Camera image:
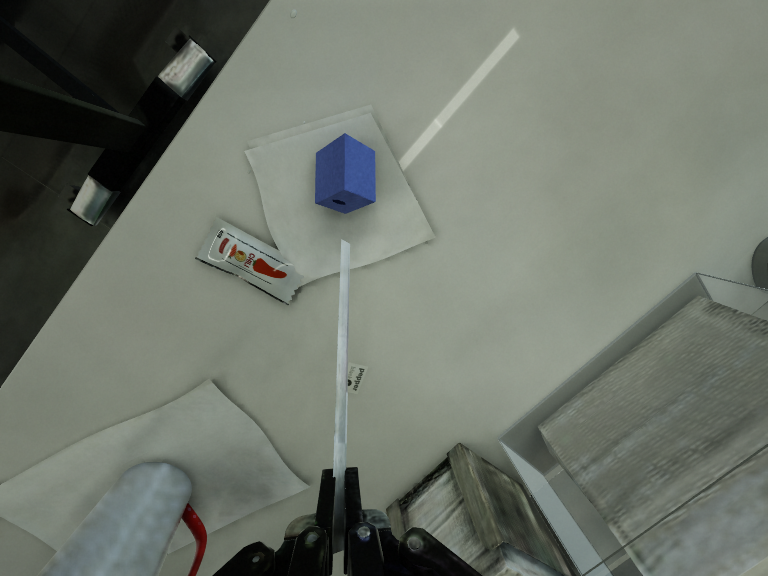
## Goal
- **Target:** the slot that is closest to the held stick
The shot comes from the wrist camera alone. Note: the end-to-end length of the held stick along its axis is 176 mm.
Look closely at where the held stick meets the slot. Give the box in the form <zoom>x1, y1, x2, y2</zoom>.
<zoom>280, 180, 410, 310</zoom>
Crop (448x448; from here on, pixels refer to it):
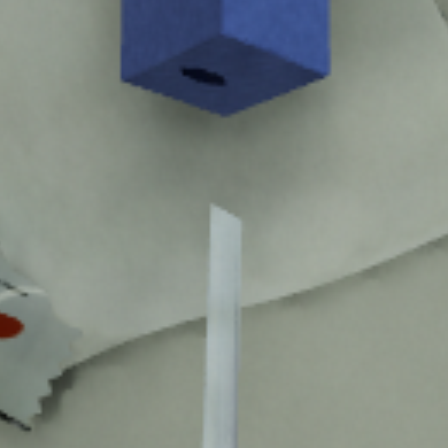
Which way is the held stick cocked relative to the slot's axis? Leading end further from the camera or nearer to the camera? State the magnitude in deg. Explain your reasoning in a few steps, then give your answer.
If it were straight, the held stick would be seen about 74° from end-on
It's seen about 53° from end-on
Its rear end leans 74 - 53 = 21° nearer to the camera, so its leading end points further from the camera
Answer: further, 21°
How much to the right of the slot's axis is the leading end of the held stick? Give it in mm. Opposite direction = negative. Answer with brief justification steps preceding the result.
Leading end at (226, 212), slot at (203, 76)
Gap along the axis ≈ 30.4 mm
Pushed straight in, it lands at (227, 76)
Its miss has a component of 23.7 px to the right
Scale that way ≈ 4.63 px/mm
Offset = 23.7 / 4.63 = 5.1 mm
Answer: 5.1
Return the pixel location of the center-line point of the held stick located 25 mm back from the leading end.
(223, 311)
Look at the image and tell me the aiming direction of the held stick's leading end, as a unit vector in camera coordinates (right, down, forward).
[-0.04, -0.88, 0.47]
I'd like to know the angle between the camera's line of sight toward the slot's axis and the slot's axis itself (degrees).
67°
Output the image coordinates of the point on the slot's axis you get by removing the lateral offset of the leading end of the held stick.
(202, 212)
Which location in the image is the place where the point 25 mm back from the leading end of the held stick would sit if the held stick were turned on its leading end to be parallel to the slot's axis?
(226, 327)
